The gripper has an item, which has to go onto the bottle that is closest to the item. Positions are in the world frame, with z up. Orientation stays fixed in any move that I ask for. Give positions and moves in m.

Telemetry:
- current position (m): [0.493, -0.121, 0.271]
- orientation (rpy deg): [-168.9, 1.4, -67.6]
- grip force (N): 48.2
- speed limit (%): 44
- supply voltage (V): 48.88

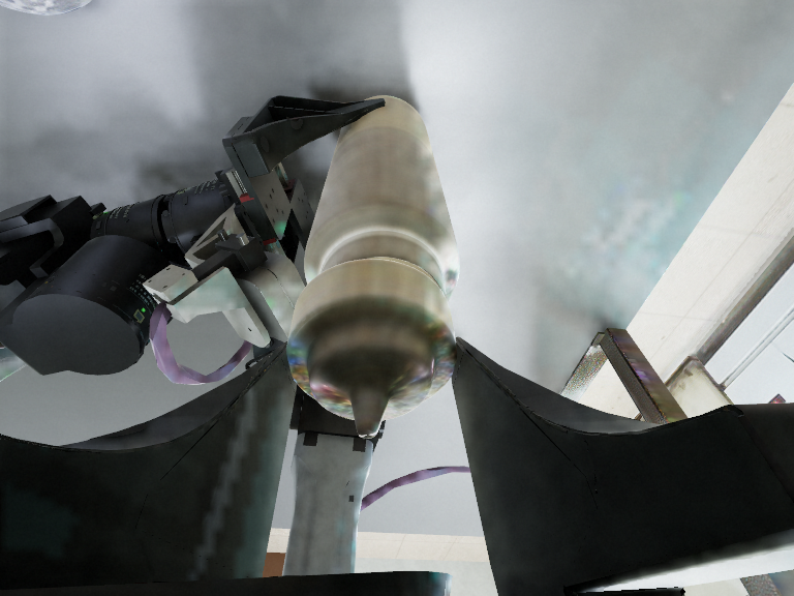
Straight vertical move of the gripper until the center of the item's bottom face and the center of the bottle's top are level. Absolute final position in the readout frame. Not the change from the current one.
[0.493, -0.121, 0.260]

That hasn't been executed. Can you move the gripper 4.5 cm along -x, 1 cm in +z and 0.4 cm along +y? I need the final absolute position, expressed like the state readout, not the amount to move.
[0.448, -0.117, 0.281]
